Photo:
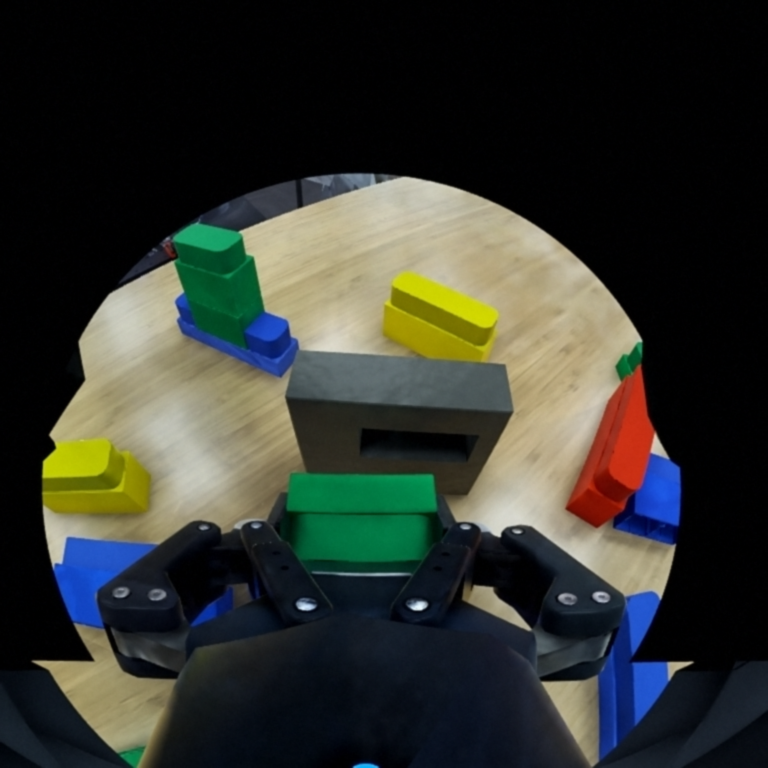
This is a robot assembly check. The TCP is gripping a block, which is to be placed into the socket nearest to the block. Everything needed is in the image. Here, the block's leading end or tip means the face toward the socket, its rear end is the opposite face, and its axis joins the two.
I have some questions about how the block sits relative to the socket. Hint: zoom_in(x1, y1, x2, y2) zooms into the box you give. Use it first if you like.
zoom_in(130, 260, 540, 670)
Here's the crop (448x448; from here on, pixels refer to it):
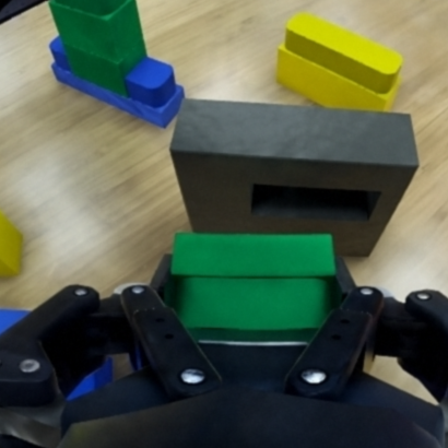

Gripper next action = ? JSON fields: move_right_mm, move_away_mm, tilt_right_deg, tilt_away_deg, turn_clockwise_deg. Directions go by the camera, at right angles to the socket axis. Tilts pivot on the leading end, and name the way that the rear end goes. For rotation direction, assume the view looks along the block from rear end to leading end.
{"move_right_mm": 26.5, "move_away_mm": 18.9, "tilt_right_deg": -4, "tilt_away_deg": 6, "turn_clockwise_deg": 0}

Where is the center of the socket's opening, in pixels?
(313, 204)

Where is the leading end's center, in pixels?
(253, 253)

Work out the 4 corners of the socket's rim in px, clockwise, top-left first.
(249, 183), (382, 191), (368, 221), (250, 215)

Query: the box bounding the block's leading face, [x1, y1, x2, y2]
[174, 232, 331, 269]

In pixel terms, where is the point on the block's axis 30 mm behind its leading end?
(253, 318)

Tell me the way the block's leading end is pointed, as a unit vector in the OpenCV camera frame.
[-0.03, -0.71, 0.71]

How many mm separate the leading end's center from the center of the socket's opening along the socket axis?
36.3 mm

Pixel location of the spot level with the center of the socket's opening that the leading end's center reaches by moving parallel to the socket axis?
(259, 182)

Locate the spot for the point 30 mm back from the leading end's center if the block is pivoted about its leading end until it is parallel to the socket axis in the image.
(247, 320)
